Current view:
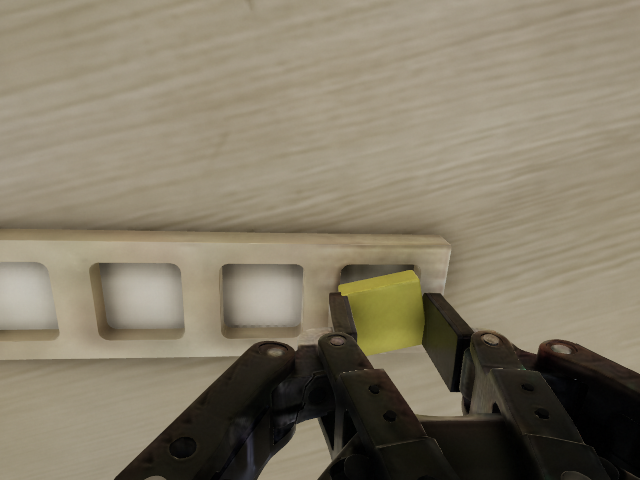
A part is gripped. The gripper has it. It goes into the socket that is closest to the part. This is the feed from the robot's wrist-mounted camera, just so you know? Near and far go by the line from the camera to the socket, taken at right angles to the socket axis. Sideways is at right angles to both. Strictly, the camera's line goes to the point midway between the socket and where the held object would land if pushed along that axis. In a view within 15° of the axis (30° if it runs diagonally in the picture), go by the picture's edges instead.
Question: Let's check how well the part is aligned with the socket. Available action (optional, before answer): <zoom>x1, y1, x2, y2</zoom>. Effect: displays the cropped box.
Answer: <zoom>300, 220, 450, 370</zoom>
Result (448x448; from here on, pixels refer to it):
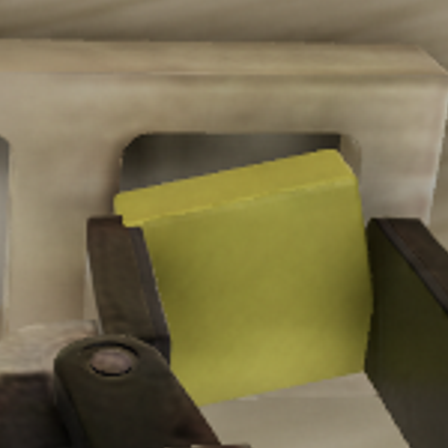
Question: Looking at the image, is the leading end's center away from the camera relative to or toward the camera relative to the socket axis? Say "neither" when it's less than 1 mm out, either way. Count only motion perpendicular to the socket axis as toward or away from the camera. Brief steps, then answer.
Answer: Leading end at (239, 262), socket at (233, 245)
Gap along the axis ≈ 7.6 mm
Pushed straight in, it lands at (227, 237)
Its miss has a component of 9.3 px toward the camera
Scale that way ≈ 5.9 px/mm
Offset = 9.3 / 5.9 = 1.6 mm
Final answer: Toward
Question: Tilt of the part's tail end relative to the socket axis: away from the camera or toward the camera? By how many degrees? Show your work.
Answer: If it were straight, the part would be seen about 32° from end-on
It's seen about 29° from end-on
Its tail end leans 32 - 29 = 3° toward the camera, so its leading end points away from the camera
Final answer: Toward, 3 degrees
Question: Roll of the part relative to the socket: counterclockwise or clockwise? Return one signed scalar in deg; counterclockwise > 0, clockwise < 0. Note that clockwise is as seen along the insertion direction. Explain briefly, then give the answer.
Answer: Across its leading end, its midline runs from (130, 285) to (349, 239)
Matched to the socket, that would run from (128, 261) to (349, 264)
So it's rolled about 14° counterclockwise
Final answer: 14
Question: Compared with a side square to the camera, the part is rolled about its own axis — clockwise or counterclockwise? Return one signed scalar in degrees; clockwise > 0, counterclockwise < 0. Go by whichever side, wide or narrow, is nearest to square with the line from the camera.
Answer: 12
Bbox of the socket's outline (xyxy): [106, 131, 365, 351]
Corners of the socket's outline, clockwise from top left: (122, 131), (365, 133), (334, 349), (106, 351)
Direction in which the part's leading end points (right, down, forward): [-0.06, -0.30, 0.95]
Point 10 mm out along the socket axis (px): (249, 279)
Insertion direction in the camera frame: [-0.10, -0.34, 0.94]
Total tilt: 3 degrees
